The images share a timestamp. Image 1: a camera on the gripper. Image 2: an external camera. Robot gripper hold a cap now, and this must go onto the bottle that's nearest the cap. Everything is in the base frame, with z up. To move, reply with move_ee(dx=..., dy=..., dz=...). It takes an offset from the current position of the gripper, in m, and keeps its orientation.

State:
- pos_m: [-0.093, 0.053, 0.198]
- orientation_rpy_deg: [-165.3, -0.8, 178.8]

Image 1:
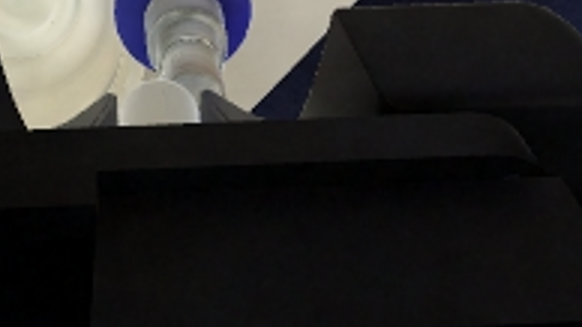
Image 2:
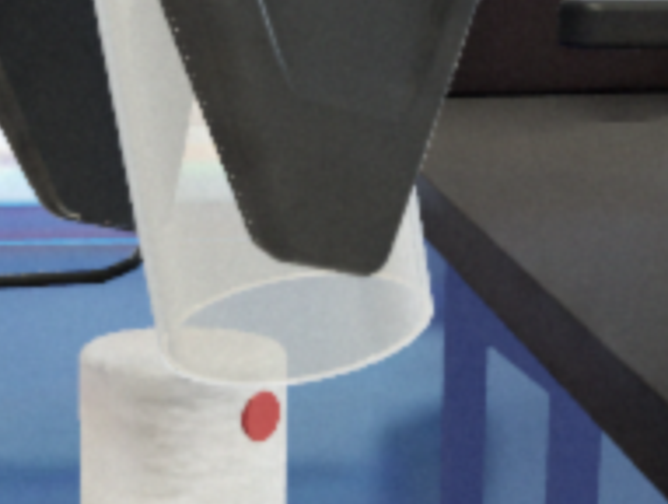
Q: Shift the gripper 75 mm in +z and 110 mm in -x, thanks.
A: move_ee(dx=-0.110, dy=0.000, dz=0.075)
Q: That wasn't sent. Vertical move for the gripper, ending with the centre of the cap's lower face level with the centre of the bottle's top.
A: move_ee(dx=0.000, dy=0.000, dz=-0.003)
